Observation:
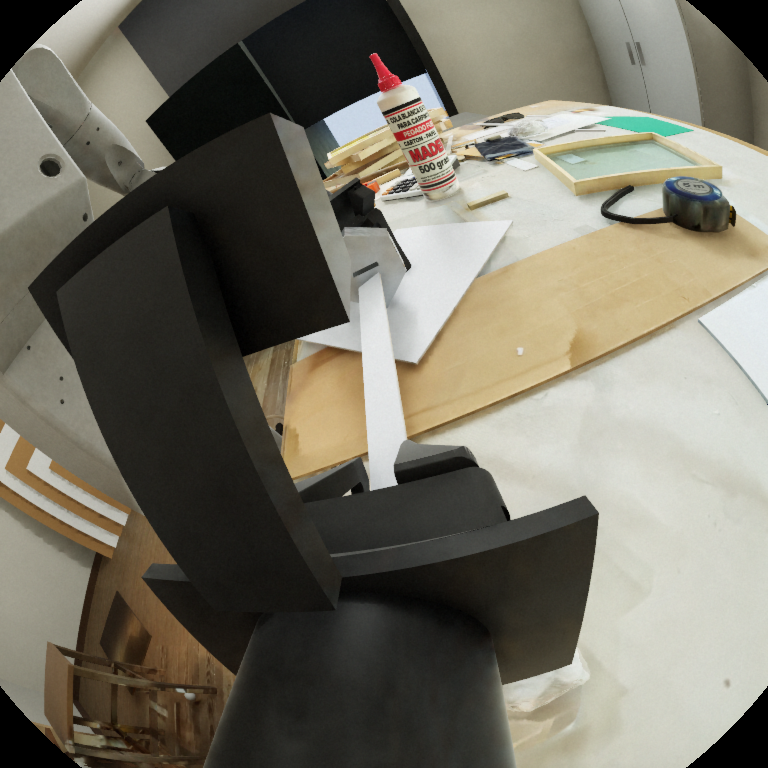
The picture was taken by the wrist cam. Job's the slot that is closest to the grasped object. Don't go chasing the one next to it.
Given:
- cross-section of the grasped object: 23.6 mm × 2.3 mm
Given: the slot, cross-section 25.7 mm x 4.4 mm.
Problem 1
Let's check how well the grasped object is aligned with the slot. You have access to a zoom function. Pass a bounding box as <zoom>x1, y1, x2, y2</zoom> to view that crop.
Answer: <zoom>320, 250, 420, 350</zoom>
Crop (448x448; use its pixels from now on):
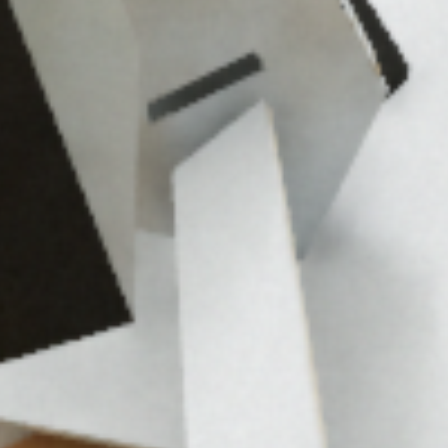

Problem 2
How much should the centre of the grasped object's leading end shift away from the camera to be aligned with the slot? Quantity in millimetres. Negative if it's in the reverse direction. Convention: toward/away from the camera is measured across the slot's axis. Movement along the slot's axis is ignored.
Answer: -10.3

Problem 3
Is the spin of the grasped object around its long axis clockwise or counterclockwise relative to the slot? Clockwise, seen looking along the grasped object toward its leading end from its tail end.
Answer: counterclockwise

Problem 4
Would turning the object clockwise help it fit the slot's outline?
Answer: Yes.

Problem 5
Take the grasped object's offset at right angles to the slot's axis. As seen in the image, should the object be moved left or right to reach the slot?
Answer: Left

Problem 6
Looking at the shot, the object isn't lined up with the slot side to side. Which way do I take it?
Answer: Left

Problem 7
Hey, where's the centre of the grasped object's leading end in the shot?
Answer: [220, 139]

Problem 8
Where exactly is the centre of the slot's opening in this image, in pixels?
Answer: [201, 88]

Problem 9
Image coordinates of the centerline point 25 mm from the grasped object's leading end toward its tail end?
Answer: [227, 203]

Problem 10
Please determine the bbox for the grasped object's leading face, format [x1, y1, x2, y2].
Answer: [172, 99, 270, 178]

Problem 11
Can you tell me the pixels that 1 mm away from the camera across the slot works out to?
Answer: 4.5

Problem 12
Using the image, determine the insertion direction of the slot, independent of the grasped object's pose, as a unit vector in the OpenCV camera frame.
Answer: [-0.10, -0.71, 0.70]

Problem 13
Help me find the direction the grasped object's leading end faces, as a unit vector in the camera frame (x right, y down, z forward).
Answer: [-0.09, -0.72, 0.69]

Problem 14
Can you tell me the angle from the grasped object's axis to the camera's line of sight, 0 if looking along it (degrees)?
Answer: 29

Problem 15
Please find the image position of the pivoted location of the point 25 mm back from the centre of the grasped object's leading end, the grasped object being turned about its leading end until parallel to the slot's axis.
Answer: [229, 201]

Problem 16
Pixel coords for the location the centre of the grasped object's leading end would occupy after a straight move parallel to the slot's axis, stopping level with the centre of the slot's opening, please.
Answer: [219, 132]

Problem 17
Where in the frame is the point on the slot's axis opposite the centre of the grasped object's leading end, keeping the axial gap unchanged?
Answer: [202, 95]
